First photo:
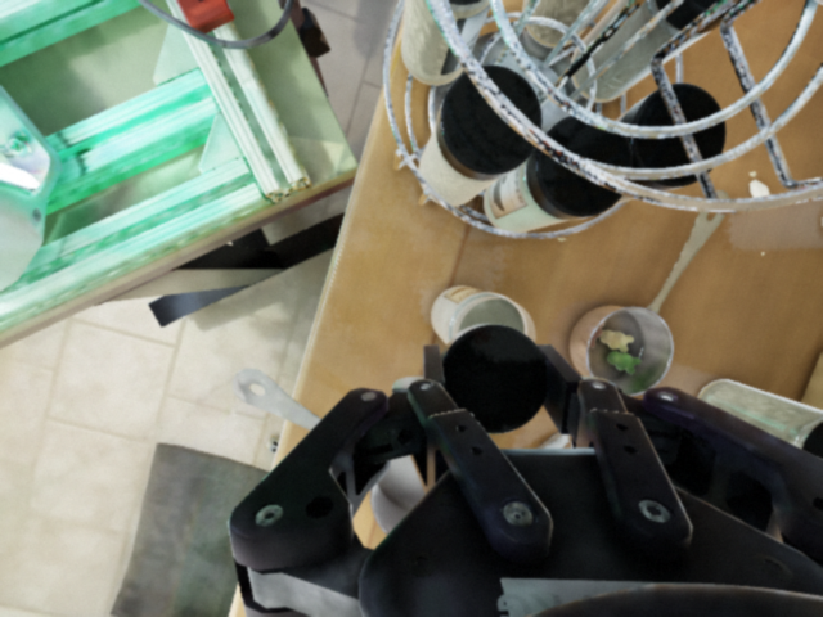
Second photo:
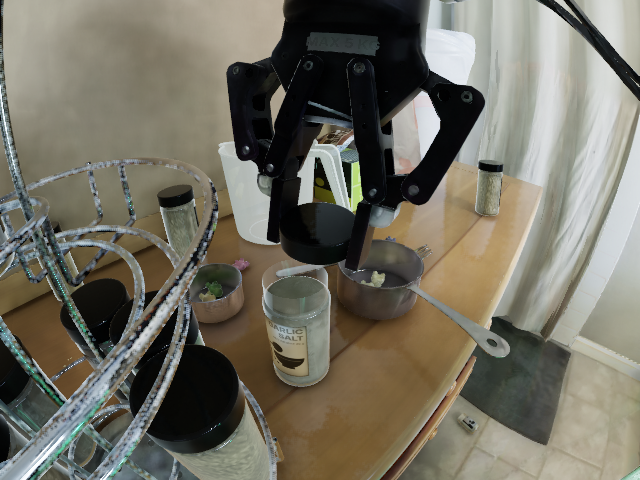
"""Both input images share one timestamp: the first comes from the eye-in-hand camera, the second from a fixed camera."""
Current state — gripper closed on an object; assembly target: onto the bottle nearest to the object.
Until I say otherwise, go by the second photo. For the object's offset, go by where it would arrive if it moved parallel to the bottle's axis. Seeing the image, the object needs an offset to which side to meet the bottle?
The left

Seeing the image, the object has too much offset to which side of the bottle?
The right

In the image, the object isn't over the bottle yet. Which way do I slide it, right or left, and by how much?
Left, 15.2 mm

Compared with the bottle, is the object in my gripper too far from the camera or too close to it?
It's too far from the camera.

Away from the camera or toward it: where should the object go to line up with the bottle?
Toward it

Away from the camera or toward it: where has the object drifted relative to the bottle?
Away from it

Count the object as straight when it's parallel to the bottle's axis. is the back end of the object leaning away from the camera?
no

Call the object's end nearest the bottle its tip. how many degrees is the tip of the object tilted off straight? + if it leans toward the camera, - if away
-7.7°
